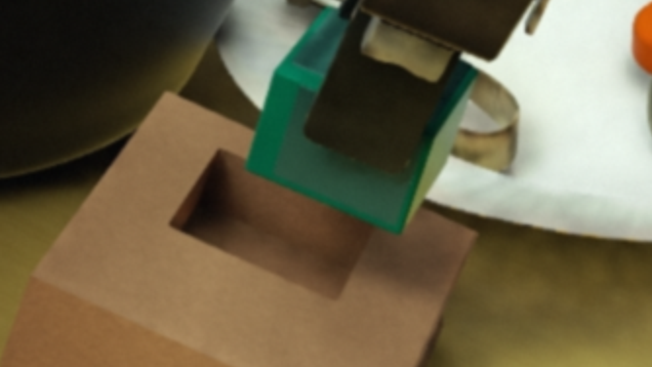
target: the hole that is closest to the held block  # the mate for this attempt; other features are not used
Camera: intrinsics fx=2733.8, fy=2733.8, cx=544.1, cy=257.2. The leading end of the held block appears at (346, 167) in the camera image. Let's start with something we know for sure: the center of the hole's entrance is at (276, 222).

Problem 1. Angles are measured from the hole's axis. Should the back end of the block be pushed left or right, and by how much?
Right, 4°

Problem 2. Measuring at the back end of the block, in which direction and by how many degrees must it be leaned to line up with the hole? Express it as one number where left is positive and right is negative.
-4°

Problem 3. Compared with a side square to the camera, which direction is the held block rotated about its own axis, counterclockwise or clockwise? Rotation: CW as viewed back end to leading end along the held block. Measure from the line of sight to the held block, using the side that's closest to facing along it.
clockwise

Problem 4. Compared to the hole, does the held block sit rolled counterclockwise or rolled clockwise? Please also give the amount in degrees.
clockwise, 3 degrees

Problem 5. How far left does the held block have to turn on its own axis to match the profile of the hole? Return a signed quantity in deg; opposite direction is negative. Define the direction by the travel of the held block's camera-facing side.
-3

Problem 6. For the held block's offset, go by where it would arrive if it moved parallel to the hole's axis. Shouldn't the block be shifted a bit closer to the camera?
Yes

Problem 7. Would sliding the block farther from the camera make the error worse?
Yes

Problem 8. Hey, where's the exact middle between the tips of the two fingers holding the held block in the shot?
(361, 104)

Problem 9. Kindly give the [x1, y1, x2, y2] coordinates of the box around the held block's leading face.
[242, 101, 446, 237]

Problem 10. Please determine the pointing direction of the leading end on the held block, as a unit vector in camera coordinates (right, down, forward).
[-0.30, 0.79, 0.53]

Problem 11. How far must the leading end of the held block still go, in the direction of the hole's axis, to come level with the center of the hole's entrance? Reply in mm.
18.2 mm

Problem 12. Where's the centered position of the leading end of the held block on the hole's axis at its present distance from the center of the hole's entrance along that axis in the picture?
(304, 153)
